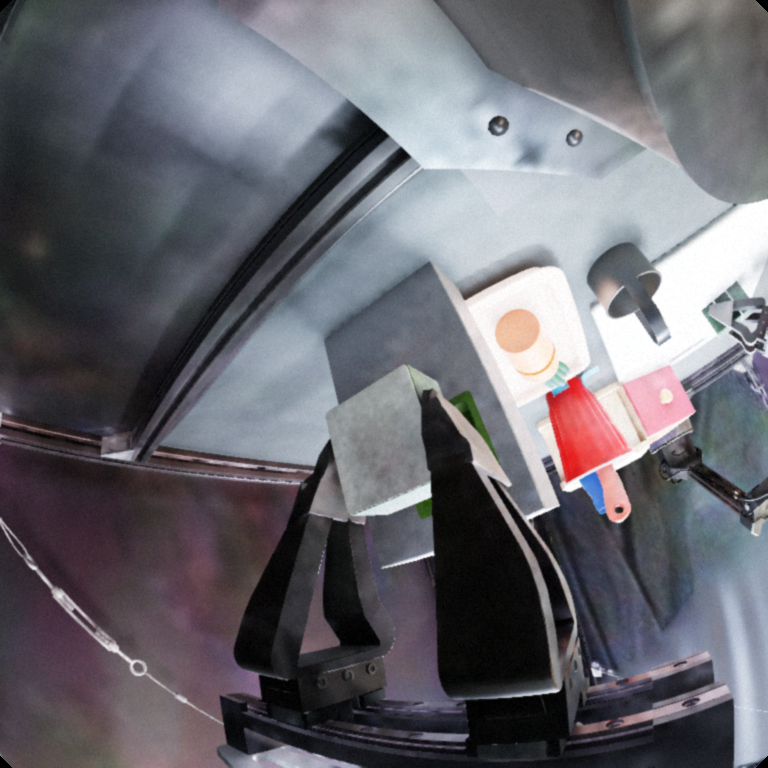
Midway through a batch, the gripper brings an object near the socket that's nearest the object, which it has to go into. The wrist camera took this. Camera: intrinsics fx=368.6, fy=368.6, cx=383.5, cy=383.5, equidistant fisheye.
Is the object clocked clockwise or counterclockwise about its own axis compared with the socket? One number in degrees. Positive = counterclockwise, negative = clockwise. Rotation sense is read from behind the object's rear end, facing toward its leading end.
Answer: -0.5
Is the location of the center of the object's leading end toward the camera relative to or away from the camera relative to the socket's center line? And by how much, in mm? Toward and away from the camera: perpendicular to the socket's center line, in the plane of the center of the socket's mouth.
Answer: toward, 6.9 mm
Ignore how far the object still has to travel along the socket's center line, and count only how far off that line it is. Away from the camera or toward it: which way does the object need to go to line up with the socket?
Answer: away
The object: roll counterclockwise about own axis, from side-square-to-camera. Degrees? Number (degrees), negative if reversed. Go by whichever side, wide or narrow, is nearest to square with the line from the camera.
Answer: 34.5
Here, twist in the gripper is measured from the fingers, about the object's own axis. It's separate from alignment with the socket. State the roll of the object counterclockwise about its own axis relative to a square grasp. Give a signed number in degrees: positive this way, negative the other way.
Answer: 3.9
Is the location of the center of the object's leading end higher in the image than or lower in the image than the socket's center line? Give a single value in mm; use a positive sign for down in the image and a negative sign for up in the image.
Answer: 0.3
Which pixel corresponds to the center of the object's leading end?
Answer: (412, 449)
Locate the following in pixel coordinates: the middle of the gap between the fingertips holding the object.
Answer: (380, 417)
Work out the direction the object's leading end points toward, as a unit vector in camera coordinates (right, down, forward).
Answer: [0.59, 0.26, 0.77]
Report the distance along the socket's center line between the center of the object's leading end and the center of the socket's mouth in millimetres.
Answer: 39.2 mm
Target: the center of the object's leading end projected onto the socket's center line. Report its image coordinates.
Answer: (396, 444)
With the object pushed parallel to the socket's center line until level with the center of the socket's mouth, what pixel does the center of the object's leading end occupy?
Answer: (458, 459)
